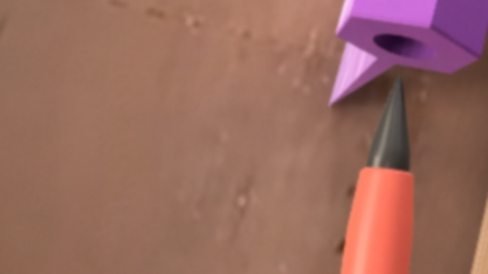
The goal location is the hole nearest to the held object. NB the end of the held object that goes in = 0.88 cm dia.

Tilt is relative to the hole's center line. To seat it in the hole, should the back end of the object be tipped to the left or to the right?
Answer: left
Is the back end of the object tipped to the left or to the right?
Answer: right
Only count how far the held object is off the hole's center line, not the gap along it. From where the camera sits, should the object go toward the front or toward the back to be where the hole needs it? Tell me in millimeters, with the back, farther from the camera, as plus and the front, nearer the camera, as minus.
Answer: +2.5 mm
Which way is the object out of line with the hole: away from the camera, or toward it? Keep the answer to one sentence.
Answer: It is out of line toward the camera.
